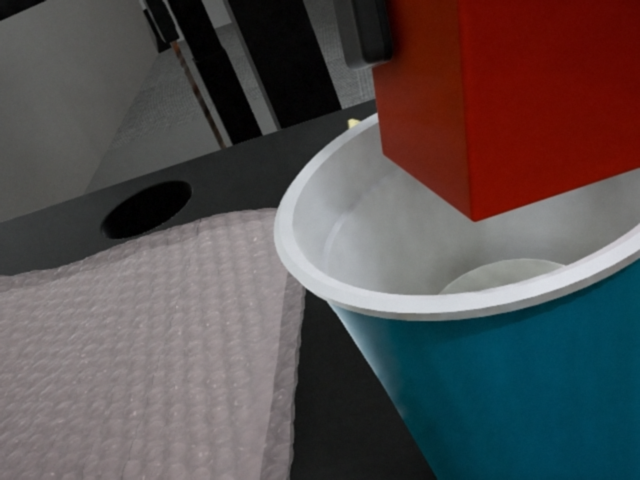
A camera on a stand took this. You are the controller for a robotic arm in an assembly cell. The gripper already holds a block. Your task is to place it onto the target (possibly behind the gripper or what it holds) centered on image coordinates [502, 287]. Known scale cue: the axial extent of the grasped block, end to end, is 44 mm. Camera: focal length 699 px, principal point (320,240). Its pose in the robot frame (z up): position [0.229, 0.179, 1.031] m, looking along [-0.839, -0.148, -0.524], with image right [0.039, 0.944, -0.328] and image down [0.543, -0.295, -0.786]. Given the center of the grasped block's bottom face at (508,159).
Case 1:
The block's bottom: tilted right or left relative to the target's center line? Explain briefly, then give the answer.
Bottom at (508,159)
30 mm back along its center line: (503,26)
If it were straight, that would be at (481,35)
The difference has a component of 24.8 px right
At about 5.07 px/mm, that's 24.8 / 5.07 = 4.9 mm
Its tail end leans asin(4.9 / 30) = 9° that way, so its bottom points left
Answer: left

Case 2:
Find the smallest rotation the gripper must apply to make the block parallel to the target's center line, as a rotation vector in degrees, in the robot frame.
[10, 4, 0]

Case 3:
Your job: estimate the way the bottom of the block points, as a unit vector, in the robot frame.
[0.07, -0.17, -0.98]

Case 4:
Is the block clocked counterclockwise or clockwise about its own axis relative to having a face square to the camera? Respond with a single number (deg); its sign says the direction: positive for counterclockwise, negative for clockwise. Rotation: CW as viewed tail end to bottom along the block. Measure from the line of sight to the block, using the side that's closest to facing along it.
32

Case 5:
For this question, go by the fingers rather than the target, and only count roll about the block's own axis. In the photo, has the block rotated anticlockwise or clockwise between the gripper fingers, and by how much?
It has rotated 7° anticlockwise between the fingers.

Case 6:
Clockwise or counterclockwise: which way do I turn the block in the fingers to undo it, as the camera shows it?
clockwise

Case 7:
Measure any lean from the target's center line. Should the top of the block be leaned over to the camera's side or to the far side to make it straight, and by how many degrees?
To the camera's side, 5 degrees.

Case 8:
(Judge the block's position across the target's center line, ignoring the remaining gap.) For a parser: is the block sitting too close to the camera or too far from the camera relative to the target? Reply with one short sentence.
It is too close to the camera.

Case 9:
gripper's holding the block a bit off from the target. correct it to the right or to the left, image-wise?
to the left

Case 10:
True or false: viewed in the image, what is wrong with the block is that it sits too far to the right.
True

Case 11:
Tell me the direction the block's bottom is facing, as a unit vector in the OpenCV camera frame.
[0.16, 0.86, 0.48]

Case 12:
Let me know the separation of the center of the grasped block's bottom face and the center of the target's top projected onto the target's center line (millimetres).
42.9

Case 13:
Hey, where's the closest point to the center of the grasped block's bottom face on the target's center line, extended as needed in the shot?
(467,153)

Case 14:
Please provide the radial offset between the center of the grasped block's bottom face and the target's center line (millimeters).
11.3
